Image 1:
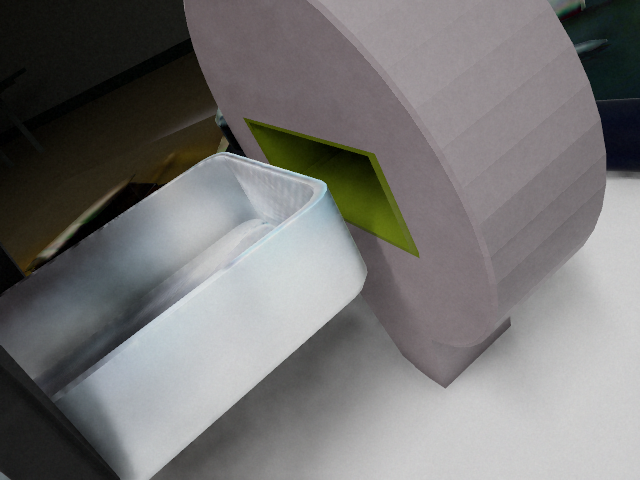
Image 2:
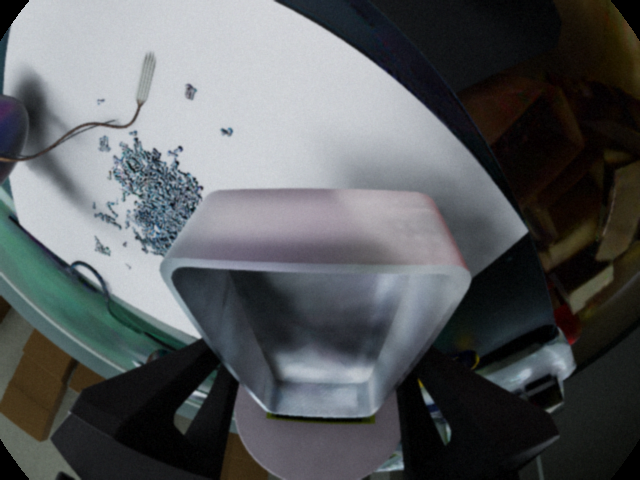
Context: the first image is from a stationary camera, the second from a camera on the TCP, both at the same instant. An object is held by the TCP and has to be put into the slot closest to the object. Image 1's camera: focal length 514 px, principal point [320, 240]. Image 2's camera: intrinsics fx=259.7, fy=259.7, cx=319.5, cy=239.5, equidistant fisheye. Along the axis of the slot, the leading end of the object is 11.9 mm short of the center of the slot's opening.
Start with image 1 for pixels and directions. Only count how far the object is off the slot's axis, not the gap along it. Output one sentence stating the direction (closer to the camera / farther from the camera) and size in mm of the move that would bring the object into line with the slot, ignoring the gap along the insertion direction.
Move it 1.8 mm farther from the camera.
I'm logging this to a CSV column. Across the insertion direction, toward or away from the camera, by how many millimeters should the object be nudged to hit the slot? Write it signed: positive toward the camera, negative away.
-1.8
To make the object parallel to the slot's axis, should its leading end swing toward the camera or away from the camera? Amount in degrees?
toward, 4°
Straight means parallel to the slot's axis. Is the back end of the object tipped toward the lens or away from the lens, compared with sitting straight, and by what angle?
Toward the lens, 4°
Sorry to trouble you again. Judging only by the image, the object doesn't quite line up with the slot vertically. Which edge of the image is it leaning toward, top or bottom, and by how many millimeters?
Bottom, 0.9 mm
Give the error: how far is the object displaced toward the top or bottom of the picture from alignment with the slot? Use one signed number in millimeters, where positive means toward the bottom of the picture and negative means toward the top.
+0.9 mm
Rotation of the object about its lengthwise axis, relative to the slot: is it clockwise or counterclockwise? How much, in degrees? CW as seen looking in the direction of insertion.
0°
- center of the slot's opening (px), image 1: [318, 177]
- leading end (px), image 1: [288, 203]
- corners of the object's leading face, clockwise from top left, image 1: [222, 150], [331, 183], [374, 272], [261, 216]
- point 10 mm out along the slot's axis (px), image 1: [291, 198]
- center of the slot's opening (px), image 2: [322, 403]
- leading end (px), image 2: [320, 398]
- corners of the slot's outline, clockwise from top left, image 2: [276, 381], [368, 386], [370, 422], [271, 417]
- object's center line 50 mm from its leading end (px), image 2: [319, 373]
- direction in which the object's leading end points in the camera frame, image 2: [0.01, 0.76, 0.65]
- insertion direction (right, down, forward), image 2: [-0.05, 0.78, 0.62]
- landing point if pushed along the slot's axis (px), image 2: [319, 403]
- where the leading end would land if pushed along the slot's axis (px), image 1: [321, 178]
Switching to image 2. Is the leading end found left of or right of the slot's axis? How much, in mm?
left, 1.9 mm
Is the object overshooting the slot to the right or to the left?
left
